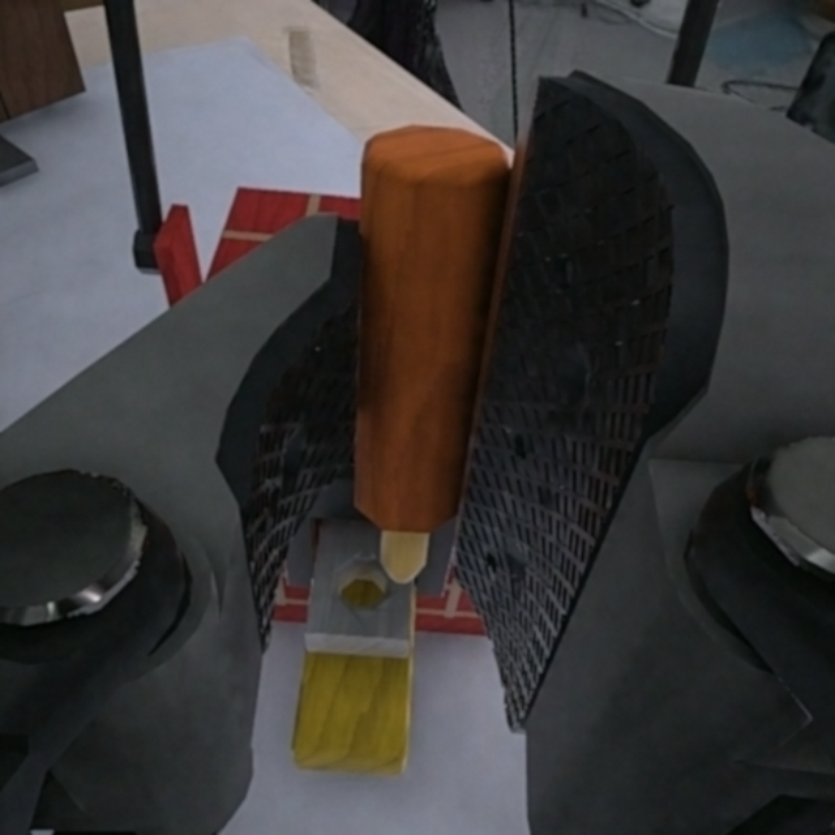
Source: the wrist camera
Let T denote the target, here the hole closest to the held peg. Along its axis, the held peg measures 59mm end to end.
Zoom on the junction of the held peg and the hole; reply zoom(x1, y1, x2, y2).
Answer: zoom(230, 380, 580, 730)
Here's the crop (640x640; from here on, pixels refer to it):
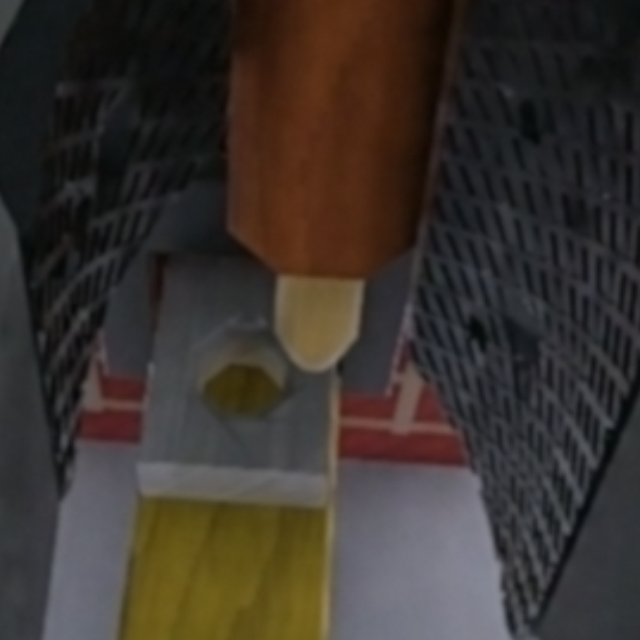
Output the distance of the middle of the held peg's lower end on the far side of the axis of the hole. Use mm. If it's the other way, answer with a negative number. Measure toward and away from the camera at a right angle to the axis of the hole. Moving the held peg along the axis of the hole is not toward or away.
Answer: -6
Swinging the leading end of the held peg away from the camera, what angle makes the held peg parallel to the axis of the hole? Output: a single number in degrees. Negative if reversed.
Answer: +11
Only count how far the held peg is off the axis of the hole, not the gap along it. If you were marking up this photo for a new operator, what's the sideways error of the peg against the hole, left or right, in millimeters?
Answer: Right, 6 mm
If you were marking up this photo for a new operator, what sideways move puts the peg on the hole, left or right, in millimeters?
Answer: Left, 6 mm
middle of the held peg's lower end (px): [313, 355]
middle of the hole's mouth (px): [242, 370]
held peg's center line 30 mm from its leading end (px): [339, 47]
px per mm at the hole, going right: 11.5
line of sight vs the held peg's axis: 39°
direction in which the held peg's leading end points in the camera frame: [-0.07, 0.77, 0.63]
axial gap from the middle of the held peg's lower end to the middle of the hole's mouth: 15 mm
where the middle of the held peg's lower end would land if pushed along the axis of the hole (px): [303, 436]
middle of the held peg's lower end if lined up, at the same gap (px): [245, 285]
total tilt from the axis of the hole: 11°
